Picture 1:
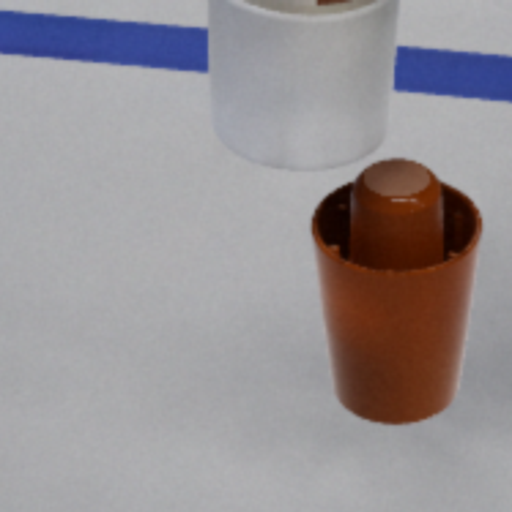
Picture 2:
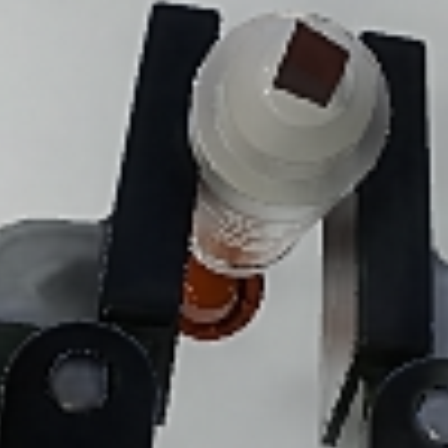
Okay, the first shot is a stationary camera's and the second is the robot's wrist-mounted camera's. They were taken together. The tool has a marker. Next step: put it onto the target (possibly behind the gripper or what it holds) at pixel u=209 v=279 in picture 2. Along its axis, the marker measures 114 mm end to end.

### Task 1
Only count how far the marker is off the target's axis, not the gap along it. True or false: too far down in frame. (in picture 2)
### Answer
False

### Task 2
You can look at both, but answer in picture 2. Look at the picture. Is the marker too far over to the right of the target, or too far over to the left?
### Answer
right

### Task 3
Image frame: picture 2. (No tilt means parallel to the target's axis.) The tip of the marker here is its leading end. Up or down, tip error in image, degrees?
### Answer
Up 4°

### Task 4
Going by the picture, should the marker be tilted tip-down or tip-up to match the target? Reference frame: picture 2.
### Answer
tip-down
